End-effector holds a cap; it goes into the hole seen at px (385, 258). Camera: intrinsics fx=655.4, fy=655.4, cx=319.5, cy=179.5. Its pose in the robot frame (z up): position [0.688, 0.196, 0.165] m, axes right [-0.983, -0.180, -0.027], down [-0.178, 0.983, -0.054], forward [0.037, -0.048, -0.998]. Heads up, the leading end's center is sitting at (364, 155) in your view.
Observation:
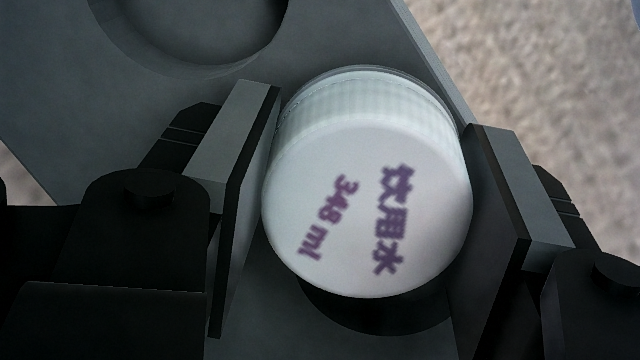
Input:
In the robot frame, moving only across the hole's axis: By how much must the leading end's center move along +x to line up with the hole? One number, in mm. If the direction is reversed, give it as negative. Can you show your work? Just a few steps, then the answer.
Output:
Move right ≈ 4.8 mm, along [-0.99, -0.11, 0.06]
Move farther from the camera ≈ 21.4 mm, along [-0.13, 0.89, -0.44]
x: 4.8 × -0.99 + 21.4 × -0.13 = -7.5 mm
Answer: -7.5
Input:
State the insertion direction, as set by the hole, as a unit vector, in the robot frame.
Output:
[0.00, -0.44, -0.90]
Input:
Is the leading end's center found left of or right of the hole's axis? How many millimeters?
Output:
4.8 mm left
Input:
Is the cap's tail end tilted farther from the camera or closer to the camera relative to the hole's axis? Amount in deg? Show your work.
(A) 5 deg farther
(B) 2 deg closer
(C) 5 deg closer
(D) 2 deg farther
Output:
Leading end at (364, 155)
10 mm back along its center line: (363, 183)
If it were straight, that would be at (361, 178)
The difference has a component of 5.1 px farther from the camera
At about 6.04 px/mm, that's 5.1 / 6.04 = 0.8 mm
Its tail end leans asin(0.8 / 10) = 5° that way, so its leading end points closer to the camera
Answer: A
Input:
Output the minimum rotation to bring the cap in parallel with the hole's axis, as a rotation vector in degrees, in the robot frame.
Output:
[5, 2, -1]
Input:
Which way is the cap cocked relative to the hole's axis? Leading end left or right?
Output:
Left
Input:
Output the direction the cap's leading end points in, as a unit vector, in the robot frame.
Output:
[0.04, -0.51, -0.86]
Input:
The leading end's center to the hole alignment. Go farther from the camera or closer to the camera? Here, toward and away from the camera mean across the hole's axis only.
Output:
Farther
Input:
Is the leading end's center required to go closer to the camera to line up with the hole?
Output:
No
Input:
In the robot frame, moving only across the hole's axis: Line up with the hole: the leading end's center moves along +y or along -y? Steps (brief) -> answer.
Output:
Move right ≈ 4.8 mm, along [-0.99, -0.11, 0.06]
Move farther from the camera ≈ 21.4 mm, along [-0.13, 0.89, -0.44]
y: 4.8 × -0.11 + 21.4 × 0.89 = 18.5 mm
Answer: +y
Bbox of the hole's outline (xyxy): [291, 170, 481, 336]
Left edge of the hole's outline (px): (291, 251)
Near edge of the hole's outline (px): (391, 170)
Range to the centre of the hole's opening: 12.2 cm
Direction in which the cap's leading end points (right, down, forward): [0.07, -0.47, 0.88]
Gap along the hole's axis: 3.9 mm
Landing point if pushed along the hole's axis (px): (365, 147)
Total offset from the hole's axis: 21.9 mm
